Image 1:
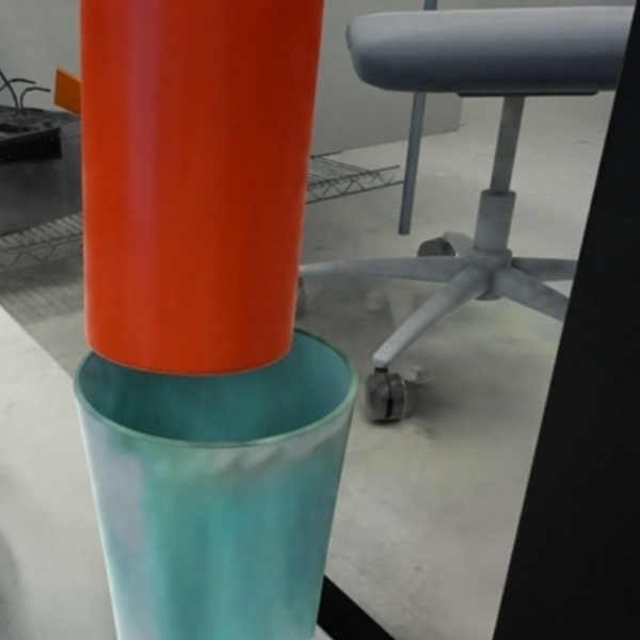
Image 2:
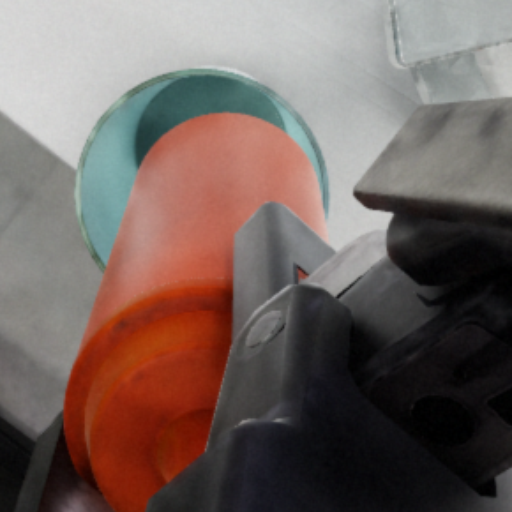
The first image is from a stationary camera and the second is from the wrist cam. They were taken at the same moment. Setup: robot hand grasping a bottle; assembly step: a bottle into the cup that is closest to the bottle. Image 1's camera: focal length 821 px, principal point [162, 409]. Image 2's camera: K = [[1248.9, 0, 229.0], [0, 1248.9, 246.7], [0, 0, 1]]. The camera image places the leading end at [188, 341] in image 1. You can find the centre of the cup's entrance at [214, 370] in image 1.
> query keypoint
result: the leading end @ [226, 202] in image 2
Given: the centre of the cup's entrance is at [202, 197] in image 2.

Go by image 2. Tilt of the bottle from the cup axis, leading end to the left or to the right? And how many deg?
0°
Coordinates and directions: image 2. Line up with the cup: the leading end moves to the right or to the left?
Left
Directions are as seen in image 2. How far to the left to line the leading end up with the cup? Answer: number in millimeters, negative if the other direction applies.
4.6
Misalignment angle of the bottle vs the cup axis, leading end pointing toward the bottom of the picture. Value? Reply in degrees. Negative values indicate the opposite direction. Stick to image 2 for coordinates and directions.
-7
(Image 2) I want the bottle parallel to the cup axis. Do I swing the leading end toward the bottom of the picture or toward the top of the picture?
Down
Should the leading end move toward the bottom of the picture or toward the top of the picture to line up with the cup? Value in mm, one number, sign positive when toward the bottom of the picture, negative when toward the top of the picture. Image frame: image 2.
-0.1
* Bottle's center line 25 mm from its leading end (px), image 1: [194, 187]
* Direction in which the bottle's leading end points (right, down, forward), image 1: [-0.02, 0.92, 0.39]
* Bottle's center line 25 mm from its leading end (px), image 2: [223, 250]
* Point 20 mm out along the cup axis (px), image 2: [198, 218]
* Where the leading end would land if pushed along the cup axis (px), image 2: [226, 198]
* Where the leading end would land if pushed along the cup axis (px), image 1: [188, 366]
